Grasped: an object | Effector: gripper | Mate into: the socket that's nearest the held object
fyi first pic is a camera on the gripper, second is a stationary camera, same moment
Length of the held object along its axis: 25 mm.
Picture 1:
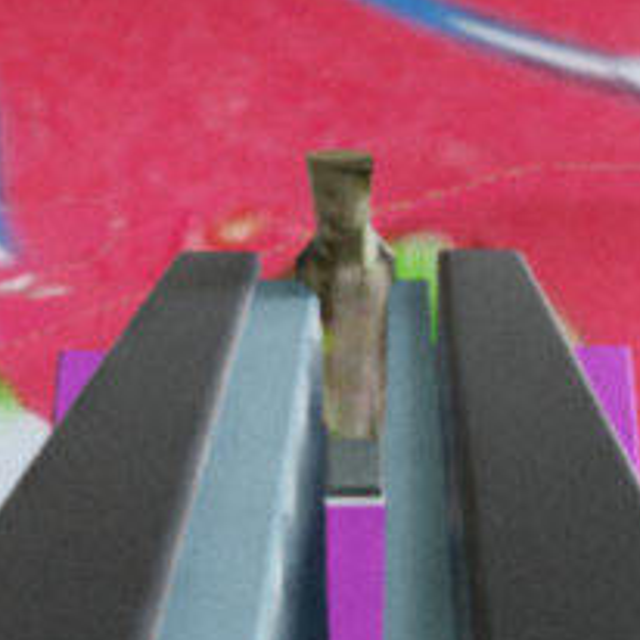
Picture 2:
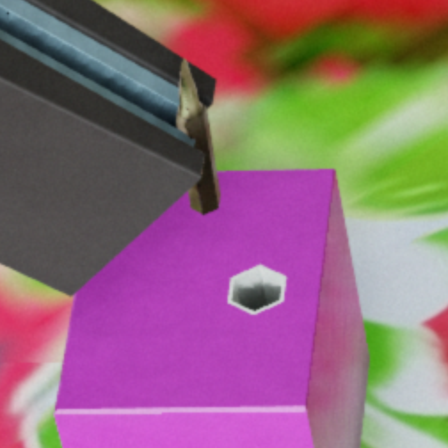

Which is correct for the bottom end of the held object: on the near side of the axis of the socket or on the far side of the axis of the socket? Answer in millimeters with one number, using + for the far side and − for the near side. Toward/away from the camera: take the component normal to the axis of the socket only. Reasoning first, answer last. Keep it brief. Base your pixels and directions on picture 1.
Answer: Picture 1: leading end at [354, 410], socket at [352, 454]
Picture 2: leading end at [206, 203], socket at [257, 289]
Let g be the gap along the axis, d the offset away from picture 1's camera, and s the offset to the right in picture 1
s ≈ 0.2 mm
In picture 1 it looks 2.5 mm out along the axis: 0.37 g + 0.93 d = 2.5
In picture 2 it looks 12.1 mm out along the axis: 0.67 g - 0.16 d - 0.72 s = 12.1
Solving: g = 17.3 mm, d = -4.2 mm
Final answer: -4.2

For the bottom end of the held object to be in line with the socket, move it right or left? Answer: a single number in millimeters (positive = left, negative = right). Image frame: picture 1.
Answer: 0.2

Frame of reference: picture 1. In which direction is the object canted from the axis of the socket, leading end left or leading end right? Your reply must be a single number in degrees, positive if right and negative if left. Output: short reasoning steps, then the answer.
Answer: Leading end at [354, 410]
20 mm back along its center line: [342, 219]
If it were straight, that would be at [349, 231]
The difference has a component of 5.7 px left
At about 22.41 px/mm, that's 5.7 / 22.41 = 0.3 mm
Its tail end leans asin(0.3 / 20) = 1° that way, so its leading end points right
Final answer: 1

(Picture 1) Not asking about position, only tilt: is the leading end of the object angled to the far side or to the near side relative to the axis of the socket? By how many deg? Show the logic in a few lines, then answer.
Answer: Leading end at [354, 410]
20 mm back along its center line: [342, 219]
If it were straight, that would be at [349, 231]
The difference has a component of 11.7 px to the far side
At about 19.2 px/mm, that's 11.7 / 19.2 = 0.6 mm
Its tail end leans asin(0.6 / 20) = 2° that way, so its leading end points to the near side
Final answer: Near side, 2°
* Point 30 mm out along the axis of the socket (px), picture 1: [344, 233]
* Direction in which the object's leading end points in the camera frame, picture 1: [0.02, 0.49, 0.87]
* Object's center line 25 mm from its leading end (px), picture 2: [183, 66]
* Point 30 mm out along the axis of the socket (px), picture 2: [224, 132]
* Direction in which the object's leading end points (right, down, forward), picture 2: [0.08, 0.70, 0.71]
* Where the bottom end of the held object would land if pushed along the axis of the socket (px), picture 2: [225, 292]
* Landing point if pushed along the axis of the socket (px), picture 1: [358, 511]

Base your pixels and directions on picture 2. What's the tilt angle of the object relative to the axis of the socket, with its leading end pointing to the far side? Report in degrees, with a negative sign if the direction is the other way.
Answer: 0
